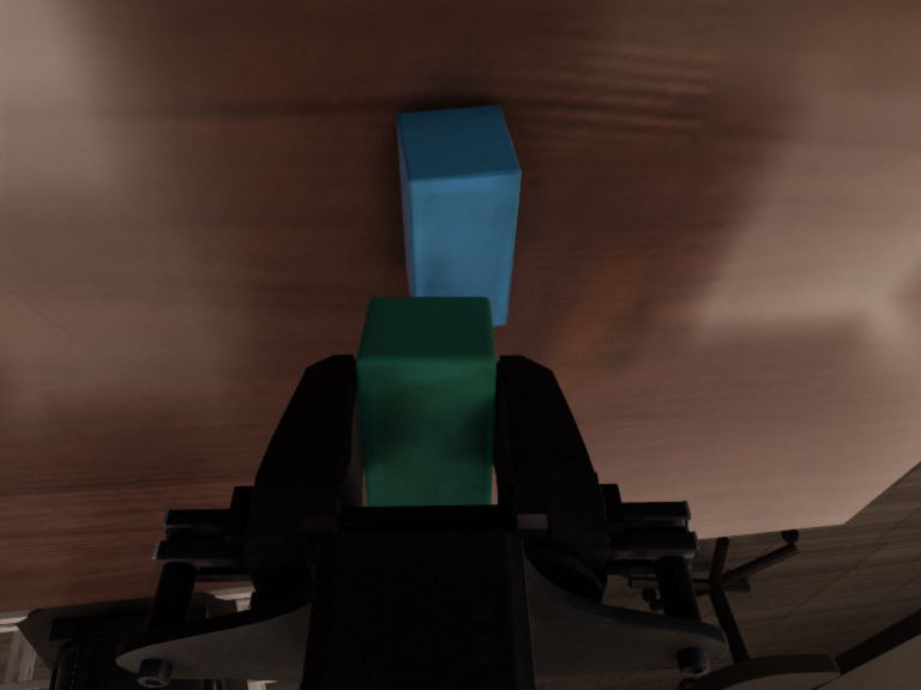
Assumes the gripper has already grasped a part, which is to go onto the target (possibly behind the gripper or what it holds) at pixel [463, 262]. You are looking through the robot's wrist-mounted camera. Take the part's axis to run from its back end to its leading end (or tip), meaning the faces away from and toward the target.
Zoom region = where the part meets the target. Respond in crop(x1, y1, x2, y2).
crop(200, 80, 760, 640)
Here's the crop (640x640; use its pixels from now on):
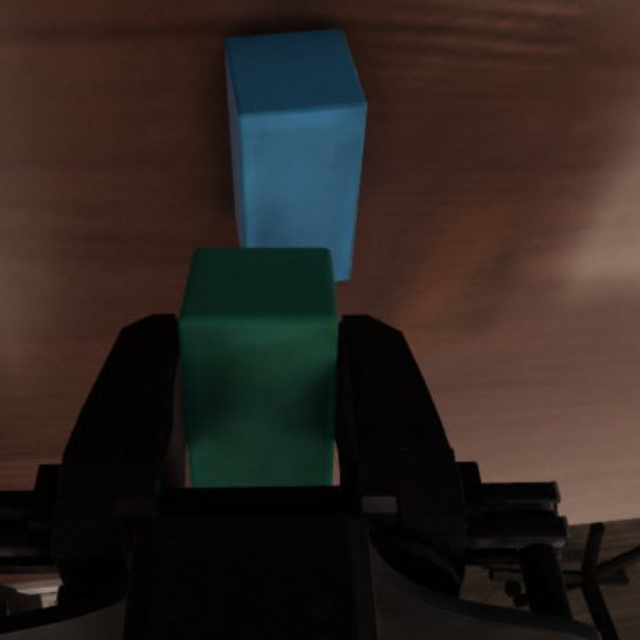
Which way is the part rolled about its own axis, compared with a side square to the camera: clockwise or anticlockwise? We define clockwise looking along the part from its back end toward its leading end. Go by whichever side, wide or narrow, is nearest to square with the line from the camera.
Anticlockwise
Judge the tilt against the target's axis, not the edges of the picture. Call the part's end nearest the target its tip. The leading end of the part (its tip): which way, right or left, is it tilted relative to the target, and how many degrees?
Right, 6°
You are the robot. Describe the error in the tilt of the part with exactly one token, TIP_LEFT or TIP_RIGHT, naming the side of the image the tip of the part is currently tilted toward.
TIP_RIGHT
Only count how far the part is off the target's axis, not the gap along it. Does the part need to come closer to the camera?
Yes.
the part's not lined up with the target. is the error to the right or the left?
to the left
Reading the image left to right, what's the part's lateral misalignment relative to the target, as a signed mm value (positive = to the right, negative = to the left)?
-16 mm
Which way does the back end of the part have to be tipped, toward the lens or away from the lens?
Away from the lens
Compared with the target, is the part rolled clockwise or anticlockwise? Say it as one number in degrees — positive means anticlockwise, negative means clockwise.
-1
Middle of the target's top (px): (301, 208)
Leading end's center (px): (264, 364)
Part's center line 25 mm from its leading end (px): (261, 436)
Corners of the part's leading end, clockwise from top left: (192, 245), (331, 245), (325, 465), (206, 466)
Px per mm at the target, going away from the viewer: 2.9
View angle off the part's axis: 35°
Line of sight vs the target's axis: 46°
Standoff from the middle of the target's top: 35 mm
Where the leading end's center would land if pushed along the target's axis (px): (245, 251)
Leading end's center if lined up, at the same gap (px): (328, 322)
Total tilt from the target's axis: 23°
